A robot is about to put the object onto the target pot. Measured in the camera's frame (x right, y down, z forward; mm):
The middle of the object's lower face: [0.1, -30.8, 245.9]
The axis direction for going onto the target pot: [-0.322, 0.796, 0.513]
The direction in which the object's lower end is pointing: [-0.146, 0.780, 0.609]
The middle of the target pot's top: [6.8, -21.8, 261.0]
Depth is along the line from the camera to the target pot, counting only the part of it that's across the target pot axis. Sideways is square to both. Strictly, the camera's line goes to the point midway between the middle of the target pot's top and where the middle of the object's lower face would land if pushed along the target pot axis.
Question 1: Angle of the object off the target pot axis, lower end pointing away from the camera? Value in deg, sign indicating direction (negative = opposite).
7
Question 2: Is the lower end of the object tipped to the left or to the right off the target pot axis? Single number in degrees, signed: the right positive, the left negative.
9
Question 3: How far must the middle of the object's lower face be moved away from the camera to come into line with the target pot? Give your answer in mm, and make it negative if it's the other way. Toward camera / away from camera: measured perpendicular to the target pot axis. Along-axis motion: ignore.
9.7
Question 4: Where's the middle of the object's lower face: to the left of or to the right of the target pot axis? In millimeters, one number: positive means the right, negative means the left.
-9.9
